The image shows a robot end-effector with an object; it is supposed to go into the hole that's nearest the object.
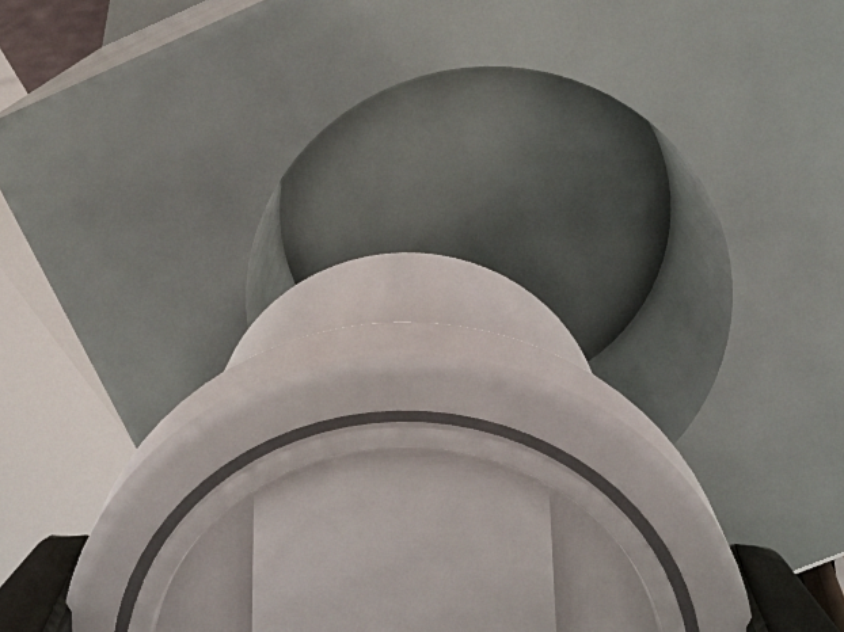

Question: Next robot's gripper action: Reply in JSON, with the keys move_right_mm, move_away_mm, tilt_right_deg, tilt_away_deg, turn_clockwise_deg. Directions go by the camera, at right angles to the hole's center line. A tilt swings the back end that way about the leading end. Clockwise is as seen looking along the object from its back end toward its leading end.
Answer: {"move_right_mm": 9.4, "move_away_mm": -7.1, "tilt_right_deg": 0, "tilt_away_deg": 0, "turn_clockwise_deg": 0}
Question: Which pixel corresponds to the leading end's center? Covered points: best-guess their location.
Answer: (407, 436)
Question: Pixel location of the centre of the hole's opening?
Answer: (488, 305)
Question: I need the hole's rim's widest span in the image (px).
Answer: 487
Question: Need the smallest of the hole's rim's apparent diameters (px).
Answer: 457
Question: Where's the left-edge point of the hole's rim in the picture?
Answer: (246, 319)
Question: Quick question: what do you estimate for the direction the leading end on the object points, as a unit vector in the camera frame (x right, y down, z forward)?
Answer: [0.01, -0.21, 0.98]
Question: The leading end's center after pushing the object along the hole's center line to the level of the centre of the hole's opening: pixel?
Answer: (409, 368)
